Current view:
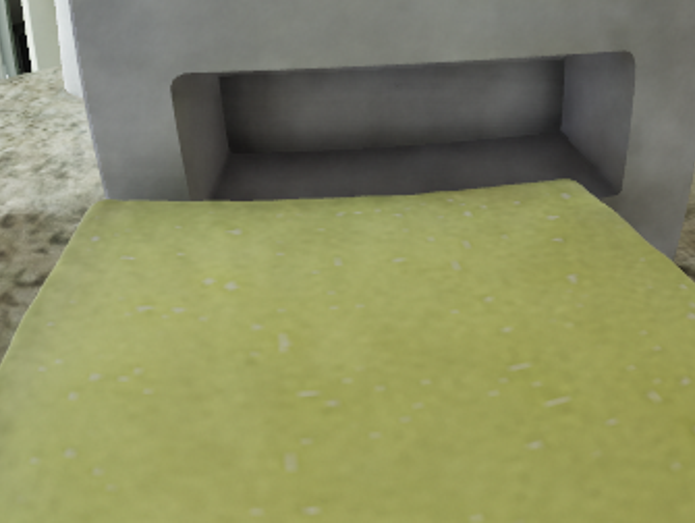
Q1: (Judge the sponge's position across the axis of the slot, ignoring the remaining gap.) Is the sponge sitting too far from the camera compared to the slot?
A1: Yes
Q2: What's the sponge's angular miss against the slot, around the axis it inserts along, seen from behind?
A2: 3 degrees clockwise
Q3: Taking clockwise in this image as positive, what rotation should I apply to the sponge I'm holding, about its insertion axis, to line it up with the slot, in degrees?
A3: -3°
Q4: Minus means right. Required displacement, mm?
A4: -13.0 mm
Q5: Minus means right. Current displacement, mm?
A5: 13.0 mm
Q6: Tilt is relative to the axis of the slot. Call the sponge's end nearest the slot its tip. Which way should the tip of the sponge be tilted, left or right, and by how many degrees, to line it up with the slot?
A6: Right, 7 degrees
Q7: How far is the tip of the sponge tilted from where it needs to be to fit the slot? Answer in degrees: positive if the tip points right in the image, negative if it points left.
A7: -7°
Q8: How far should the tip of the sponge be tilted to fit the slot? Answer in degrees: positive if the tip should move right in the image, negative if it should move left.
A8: +7°
